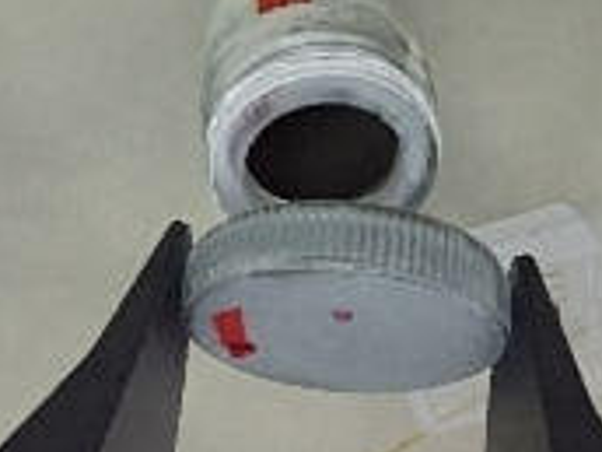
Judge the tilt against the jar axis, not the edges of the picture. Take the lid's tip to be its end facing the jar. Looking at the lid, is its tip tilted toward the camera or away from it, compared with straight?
toward
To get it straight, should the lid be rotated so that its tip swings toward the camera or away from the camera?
Away from the camera
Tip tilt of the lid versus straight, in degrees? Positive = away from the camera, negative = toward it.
-16°
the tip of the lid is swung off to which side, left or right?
right
